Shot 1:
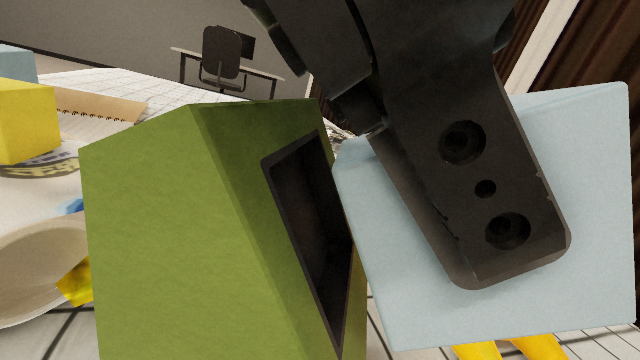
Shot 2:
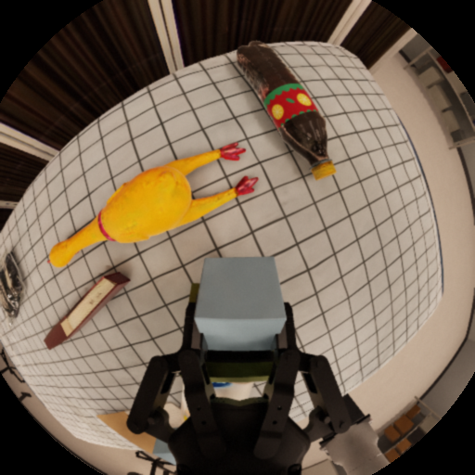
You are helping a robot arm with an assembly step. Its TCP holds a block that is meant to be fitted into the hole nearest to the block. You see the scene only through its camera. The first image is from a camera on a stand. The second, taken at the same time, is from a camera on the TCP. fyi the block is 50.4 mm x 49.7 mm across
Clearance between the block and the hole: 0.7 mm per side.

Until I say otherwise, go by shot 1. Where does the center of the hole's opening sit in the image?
(326, 219)
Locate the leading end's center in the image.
(360, 223)
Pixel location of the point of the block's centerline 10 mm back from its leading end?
(391, 215)
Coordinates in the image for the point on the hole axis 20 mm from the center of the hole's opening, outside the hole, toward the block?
(387, 207)
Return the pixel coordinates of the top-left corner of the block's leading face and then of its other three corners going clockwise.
(340, 139), (374, 248), (392, 358), (329, 168)
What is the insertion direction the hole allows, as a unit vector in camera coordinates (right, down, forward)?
[-0.93, 0.23, 0.28]
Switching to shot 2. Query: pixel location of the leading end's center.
(239, 322)
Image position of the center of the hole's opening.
(237, 331)
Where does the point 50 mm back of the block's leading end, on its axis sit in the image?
(239, 284)
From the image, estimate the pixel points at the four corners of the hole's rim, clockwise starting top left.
(208, 305), (263, 306), (271, 358), (205, 359)
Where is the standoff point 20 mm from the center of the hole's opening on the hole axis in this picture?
(239, 320)
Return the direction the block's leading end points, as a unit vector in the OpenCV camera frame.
[0.00, 0.80, 0.60]
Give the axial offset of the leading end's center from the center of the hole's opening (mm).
10.6 mm
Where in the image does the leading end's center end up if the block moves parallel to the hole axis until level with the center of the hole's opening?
(238, 328)
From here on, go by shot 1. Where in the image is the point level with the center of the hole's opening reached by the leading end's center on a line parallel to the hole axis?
(329, 229)
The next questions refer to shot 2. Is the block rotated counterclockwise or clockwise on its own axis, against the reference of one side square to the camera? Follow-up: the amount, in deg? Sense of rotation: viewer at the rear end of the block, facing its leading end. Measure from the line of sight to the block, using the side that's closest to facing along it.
counterclockwise, 1°
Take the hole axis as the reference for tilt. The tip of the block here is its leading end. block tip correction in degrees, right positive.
-4
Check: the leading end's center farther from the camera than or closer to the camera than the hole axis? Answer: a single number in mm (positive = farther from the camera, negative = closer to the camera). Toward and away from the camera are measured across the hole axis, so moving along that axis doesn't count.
3.4
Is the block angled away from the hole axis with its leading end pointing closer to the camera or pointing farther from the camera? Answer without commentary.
farther
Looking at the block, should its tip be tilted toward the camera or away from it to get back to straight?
toward
